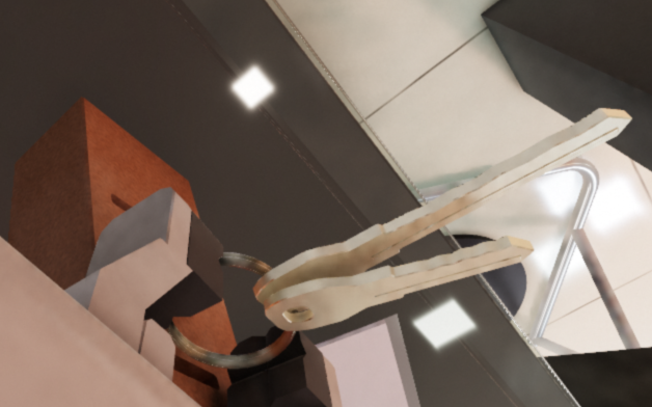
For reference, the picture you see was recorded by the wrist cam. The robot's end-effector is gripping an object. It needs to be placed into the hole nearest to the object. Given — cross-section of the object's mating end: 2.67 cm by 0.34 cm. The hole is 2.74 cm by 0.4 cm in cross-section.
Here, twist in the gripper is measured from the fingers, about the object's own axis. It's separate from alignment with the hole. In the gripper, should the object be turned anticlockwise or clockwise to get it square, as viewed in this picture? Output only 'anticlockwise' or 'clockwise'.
anticlockwise
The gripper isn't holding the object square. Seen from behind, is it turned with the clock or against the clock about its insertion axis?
It's turned with the clock.
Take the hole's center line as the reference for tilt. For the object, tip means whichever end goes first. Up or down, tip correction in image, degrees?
Down 9°
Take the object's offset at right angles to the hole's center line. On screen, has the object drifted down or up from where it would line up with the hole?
Up
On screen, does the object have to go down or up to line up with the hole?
Down
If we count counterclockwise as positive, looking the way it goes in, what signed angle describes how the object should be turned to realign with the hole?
22°
